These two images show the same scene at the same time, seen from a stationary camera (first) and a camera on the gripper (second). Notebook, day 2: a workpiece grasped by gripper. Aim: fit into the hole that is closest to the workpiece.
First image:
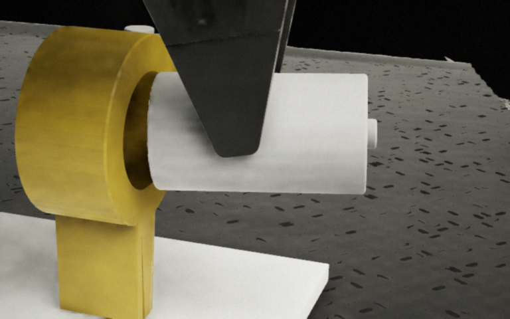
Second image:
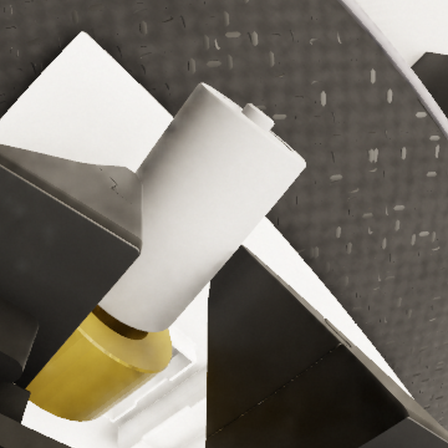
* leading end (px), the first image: [157, 131]
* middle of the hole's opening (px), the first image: [148, 130]
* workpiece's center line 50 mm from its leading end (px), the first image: [335, 133]
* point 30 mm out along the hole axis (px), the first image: [248, 143]
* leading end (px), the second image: [124, 290]
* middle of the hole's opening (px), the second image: [107, 291]
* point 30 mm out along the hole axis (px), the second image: [185, 221]
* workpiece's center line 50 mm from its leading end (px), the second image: [234, 147]
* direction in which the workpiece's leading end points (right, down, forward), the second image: [-0.55, 0.72, 0.42]
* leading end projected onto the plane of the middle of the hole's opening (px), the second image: [114, 298]
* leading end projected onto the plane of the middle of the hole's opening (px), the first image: [144, 129]
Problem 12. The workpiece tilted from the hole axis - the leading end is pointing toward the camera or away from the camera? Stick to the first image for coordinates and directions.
toward
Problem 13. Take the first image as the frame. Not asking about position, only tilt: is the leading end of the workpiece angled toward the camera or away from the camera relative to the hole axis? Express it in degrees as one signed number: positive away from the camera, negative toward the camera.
-10
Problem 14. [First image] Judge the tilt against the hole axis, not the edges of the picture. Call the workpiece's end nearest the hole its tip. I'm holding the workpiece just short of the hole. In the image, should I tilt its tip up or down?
Up
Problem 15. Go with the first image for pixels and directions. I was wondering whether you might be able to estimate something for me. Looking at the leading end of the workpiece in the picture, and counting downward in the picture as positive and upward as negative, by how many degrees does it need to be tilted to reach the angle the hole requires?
-6°
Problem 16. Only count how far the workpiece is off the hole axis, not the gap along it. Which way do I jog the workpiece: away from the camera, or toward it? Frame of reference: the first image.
away
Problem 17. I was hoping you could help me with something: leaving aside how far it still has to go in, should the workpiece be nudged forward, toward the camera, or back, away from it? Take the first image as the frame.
back
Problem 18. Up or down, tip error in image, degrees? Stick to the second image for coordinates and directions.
Down 10°
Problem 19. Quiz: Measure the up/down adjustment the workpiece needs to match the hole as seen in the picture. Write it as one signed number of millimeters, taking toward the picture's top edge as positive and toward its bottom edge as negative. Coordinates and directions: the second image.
+3 mm
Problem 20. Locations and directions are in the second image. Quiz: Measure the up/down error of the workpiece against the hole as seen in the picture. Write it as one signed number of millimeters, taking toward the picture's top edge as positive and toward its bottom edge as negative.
-3 mm
